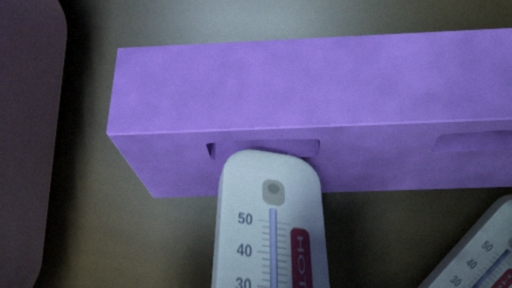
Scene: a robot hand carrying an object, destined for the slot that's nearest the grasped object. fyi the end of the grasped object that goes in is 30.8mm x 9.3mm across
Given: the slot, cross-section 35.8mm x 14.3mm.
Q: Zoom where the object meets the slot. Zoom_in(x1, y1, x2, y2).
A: zoom_in(150, 28, 410, 288)
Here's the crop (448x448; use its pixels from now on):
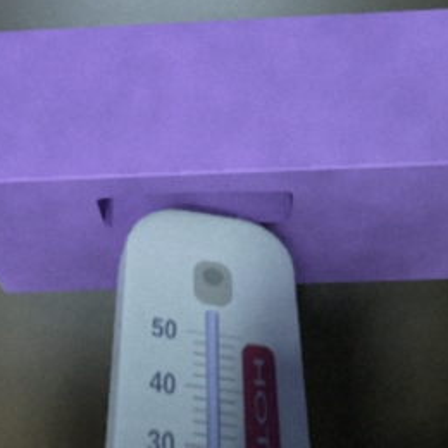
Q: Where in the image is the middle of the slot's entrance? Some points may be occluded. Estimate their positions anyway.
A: (195, 209)
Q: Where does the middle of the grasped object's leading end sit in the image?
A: (205, 226)
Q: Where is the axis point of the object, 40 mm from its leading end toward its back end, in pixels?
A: (207, 422)
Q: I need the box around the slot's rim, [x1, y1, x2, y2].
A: [98, 191, 292, 227]
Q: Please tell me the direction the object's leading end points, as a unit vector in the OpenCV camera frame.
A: [0.01, -0.75, 0.66]
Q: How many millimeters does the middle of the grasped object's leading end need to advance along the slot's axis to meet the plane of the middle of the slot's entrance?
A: 2.9 mm
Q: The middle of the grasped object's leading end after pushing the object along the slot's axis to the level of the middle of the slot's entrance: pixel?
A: (205, 212)
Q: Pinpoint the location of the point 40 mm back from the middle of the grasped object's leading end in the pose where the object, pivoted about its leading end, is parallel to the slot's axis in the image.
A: (209, 444)
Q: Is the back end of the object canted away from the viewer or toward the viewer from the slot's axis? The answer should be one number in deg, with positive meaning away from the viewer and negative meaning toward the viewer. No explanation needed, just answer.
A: -15
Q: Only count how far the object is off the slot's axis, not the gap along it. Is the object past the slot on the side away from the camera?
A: Yes
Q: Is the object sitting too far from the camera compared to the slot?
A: Yes
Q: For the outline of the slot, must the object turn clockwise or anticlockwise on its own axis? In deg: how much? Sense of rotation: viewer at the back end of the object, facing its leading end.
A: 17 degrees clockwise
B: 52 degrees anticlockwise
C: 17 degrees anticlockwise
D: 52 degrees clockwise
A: C
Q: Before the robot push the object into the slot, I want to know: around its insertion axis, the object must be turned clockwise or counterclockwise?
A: Counterclockwise
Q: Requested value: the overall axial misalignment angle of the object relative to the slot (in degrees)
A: 15 degrees
